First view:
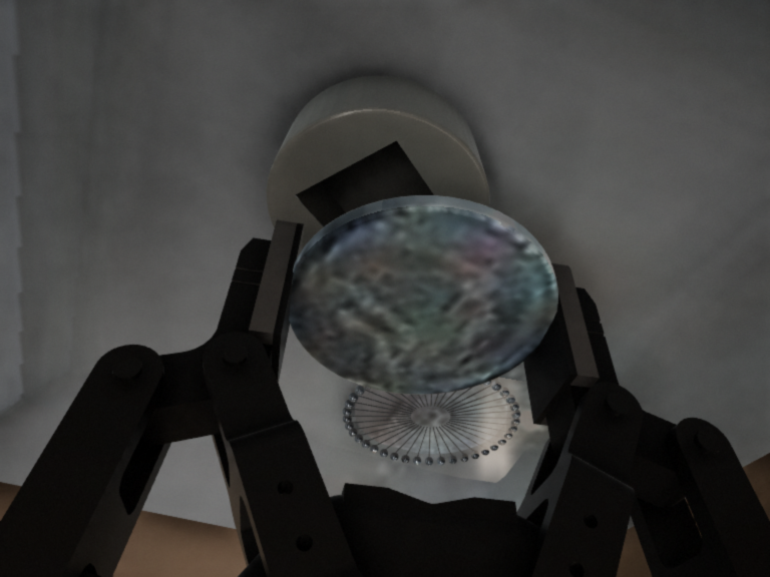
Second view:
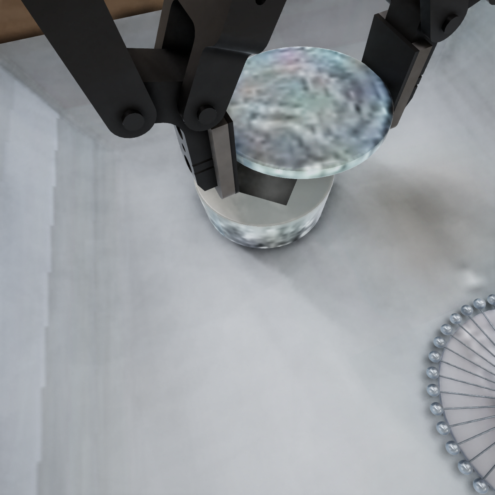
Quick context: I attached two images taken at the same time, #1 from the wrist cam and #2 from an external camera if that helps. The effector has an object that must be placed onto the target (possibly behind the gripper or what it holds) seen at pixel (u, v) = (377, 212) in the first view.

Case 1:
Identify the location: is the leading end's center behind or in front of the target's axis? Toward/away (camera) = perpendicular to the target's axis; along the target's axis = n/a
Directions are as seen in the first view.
behind
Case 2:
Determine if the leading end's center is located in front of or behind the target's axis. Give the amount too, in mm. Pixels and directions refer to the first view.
6.5 mm behind
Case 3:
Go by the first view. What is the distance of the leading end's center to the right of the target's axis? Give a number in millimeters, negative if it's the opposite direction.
11.8
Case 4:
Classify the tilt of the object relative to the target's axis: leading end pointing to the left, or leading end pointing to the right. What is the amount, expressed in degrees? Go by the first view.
0.9 degrees left
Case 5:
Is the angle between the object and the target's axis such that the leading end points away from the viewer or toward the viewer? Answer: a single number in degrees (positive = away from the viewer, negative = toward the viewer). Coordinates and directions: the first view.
1.0
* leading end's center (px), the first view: (420, 302)
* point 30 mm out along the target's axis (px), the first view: (371, 290)
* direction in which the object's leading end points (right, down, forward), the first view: [0.02, -0.70, 0.72]
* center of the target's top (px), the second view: (263, 166)
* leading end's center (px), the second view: (298, 111)
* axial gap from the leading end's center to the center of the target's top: 27.2 mm
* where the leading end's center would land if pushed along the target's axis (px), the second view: (294, 162)
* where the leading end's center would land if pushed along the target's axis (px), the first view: (419, 231)
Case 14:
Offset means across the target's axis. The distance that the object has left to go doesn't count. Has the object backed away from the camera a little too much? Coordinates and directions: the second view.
Yes
